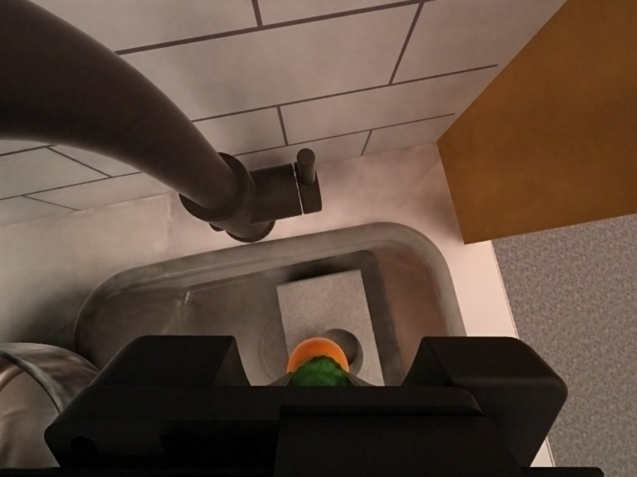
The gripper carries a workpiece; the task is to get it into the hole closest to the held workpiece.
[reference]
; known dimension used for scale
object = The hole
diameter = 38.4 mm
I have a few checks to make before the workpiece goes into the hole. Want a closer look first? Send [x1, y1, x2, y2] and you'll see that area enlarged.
[250, 280, 400, 430]
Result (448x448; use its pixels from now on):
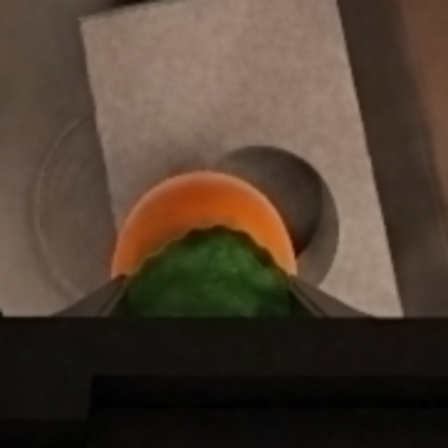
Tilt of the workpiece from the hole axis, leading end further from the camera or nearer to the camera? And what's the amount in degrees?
further, 3°
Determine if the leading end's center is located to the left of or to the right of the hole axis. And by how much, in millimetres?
left, 13.3 mm
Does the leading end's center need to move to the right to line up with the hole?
yes
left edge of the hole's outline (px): x=179, y=240
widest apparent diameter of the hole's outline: 168 px
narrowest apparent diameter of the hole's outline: 159 px
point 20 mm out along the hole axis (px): x=266, y=257
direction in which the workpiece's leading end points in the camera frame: [0.00, 0.18, 0.98]
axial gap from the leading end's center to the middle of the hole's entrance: 19.7 mm
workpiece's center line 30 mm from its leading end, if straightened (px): x=205, y=318
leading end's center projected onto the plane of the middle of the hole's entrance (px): x=203, y=230
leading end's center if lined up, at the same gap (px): x=266, y=256
